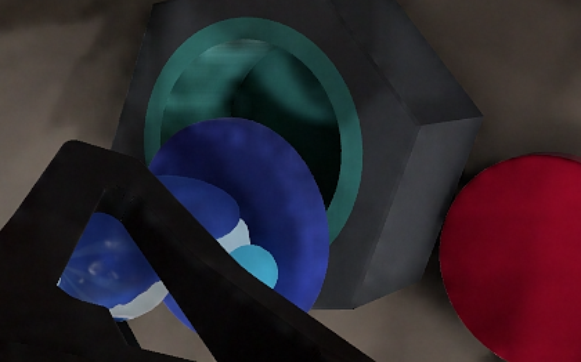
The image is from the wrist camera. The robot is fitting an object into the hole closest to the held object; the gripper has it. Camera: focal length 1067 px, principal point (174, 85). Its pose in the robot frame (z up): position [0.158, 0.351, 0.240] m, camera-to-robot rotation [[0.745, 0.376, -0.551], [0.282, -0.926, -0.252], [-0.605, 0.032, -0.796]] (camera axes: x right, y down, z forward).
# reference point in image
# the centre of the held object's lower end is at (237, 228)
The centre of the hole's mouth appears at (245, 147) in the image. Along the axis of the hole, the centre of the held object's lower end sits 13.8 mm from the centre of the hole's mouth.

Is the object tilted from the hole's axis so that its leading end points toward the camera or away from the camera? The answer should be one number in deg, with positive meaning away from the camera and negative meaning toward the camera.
-5.3
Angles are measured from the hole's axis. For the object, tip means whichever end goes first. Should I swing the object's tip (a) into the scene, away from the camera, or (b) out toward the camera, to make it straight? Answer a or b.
a
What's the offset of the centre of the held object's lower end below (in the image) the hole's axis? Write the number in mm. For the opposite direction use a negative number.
16.2
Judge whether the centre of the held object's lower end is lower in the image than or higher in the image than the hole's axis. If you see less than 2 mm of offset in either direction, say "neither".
Lower
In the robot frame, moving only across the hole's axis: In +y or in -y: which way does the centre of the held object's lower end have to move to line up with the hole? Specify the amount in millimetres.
11.4 mm +y
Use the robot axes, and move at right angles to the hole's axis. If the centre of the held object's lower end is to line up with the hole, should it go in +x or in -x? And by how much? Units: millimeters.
12.1 mm -x
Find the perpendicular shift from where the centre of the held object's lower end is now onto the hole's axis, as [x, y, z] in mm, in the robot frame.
[-12.1, 11.4, 0.0]
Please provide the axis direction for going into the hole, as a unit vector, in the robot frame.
[0.00, 0.00, -1.00]
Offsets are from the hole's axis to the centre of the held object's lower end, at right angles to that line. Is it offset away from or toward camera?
Toward
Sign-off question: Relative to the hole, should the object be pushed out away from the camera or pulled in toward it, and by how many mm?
Out away from the camera, 3.5 mm
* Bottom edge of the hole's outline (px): (266, 254)
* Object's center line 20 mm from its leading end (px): (170, 244)
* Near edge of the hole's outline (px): (338, 126)
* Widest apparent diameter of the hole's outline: 216 px
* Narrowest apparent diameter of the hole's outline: 179 px
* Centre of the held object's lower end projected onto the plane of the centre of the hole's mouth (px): (273, 219)
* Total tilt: 5.3 degrees
